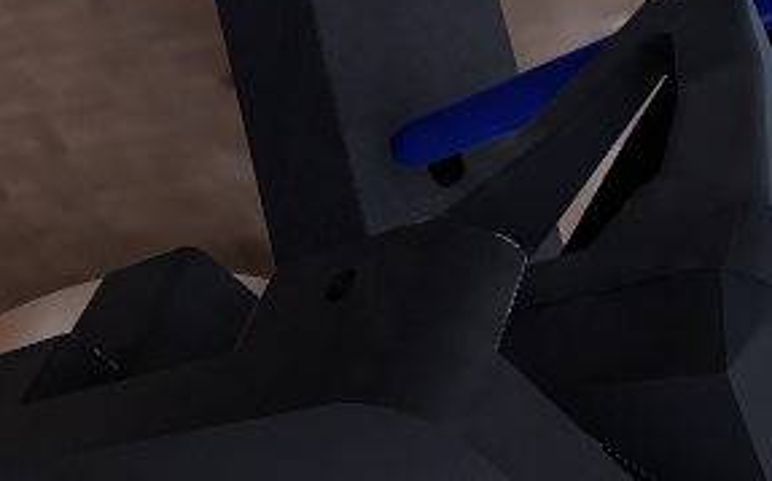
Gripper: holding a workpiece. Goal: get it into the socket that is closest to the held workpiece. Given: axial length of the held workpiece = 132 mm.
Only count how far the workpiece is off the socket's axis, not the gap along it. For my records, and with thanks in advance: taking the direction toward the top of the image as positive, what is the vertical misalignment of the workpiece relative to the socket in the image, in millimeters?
+5.3 mm
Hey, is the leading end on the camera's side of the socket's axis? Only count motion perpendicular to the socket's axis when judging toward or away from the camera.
Yes
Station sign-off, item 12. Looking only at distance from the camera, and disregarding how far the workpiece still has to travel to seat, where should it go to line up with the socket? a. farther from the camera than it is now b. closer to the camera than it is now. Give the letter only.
a
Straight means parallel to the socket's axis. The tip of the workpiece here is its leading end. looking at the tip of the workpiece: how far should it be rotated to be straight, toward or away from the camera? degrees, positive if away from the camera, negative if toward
+7.0°
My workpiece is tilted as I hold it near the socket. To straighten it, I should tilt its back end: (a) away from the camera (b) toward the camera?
b
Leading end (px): [402, 149]
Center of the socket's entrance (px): [446, 164]
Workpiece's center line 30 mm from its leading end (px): [539, 93]
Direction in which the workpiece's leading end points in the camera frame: [-0.74, 0.30, 0.60]
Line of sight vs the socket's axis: 44.4°
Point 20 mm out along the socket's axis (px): [525, 134]
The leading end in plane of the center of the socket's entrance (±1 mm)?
Yes
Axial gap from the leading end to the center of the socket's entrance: 0.8 mm
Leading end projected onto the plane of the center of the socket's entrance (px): [399, 150]
